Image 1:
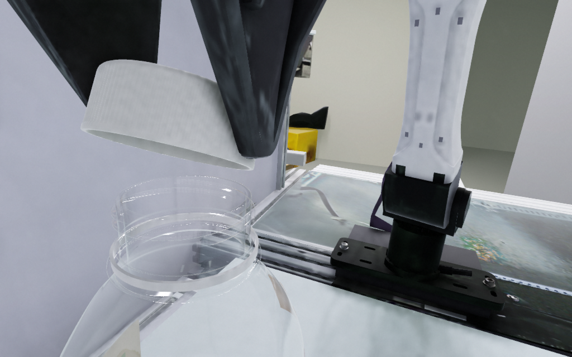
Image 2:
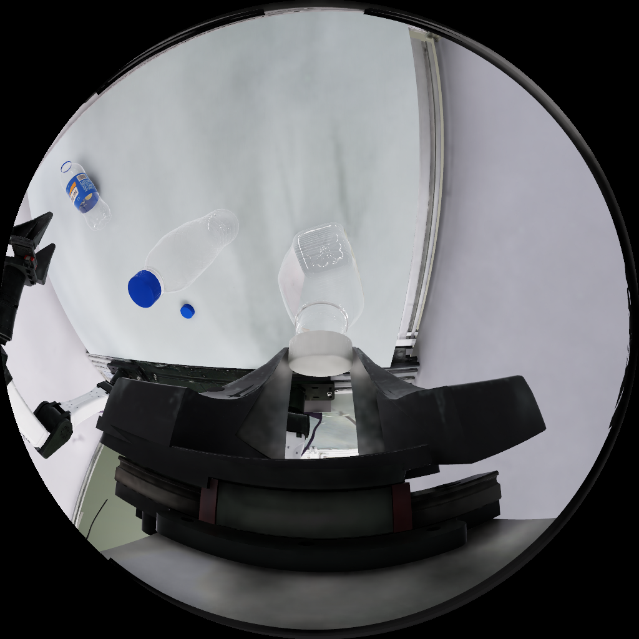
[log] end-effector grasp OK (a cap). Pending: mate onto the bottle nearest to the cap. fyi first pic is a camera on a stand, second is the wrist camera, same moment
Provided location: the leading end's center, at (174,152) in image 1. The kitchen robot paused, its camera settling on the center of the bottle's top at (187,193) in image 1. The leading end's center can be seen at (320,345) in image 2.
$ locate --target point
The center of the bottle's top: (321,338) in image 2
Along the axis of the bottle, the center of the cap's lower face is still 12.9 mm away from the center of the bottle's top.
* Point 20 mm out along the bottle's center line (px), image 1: (185,124)
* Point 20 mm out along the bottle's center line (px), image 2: (320,357)
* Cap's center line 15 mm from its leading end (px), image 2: (320,366)
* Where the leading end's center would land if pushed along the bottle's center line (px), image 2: (321,333)
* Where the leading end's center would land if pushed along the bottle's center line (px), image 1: (176,198)
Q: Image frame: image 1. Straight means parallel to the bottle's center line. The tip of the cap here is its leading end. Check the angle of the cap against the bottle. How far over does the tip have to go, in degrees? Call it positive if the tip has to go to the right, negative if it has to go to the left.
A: +14.1°
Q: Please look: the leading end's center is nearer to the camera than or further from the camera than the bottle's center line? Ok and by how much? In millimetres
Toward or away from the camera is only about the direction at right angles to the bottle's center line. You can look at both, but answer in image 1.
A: Nearer, 4 mm
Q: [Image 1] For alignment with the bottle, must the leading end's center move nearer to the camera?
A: No
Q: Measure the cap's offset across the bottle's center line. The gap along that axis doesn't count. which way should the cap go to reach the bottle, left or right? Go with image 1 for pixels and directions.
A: right
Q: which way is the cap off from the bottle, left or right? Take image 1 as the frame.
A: left
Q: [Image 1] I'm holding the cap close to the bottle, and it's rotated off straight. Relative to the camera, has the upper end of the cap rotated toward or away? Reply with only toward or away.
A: away
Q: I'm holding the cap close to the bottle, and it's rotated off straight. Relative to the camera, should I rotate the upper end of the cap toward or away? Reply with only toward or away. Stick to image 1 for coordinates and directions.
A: toward
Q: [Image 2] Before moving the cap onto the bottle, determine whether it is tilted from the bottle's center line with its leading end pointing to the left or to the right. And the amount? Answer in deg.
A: Left, 1.3 degrees
